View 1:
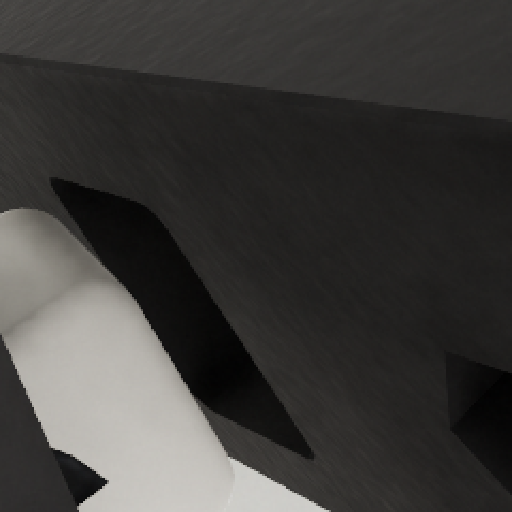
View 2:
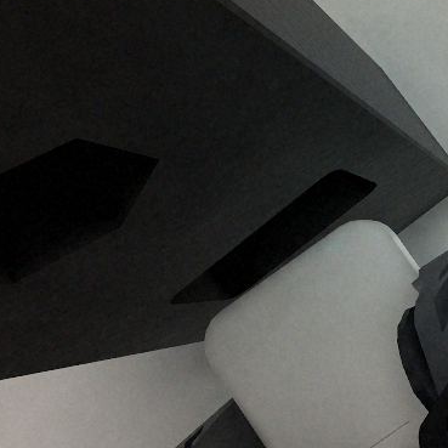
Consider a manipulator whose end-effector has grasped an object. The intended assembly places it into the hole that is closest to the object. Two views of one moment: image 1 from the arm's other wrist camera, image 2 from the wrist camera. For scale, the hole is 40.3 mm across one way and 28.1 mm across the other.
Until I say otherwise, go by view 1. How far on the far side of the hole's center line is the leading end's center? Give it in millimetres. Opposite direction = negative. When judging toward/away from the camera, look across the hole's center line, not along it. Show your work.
View 1: leading end at [145, 340], hole at [178, 316]
View 2: leading end at [290, 265], hole at [279, 240]
Let g be the gap along the axis, d the offset away from view 1's camera, and s the offset downward in view 1
s ≈ -0.6 mm
In view 1 it looks 4.9 mm out along the axis: 0.96 g + 0.27 d = 4.9
In view 2 it looks -0.9 mm across the axis (right is positive): 0.74 d + 0.67 s = -0.9
Solving: g = 5.3 mm, d = -0.7 mm
Answer: -0.7

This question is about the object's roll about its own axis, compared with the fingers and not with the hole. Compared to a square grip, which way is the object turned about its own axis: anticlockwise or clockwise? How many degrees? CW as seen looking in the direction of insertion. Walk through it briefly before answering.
Across its leading end, its midline runs from [82, 235] to [202, 434]
Square in the fingers, that would run from [76, 229] to [209, 442]
So it's rolled about 7° clockwise
Answer: Clockwise, 7 degrees

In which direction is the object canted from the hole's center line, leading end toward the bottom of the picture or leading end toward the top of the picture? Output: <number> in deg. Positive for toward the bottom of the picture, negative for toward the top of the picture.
7

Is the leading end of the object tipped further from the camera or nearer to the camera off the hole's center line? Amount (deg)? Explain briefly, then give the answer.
If it were straight, the object would be seen about 76° from end-on
It's seen about 84° from end-on
Its rear end leans 84 - 76 = 8° further from the camera, so its leading end points nearer to the camera
Answer: Nearer, 8 degrees

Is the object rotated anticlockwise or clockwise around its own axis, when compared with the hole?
Clockwise

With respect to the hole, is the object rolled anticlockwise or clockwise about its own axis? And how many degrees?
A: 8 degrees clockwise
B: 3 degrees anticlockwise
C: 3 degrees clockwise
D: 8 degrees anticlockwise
A
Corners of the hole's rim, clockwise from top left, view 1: [42, 173], [152, 206], [323, 467], [200, 404]
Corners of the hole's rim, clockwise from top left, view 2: [162, 305], [335, 166], [380, 185], [235, 298]
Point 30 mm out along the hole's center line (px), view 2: [367, 374]
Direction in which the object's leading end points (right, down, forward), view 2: [-0.57, -0.81, 0.09]
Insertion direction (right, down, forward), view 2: [-0.56, -0.79, 0.27]
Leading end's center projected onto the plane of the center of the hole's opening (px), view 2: [275, 243]
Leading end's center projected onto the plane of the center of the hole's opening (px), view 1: [176, 311]
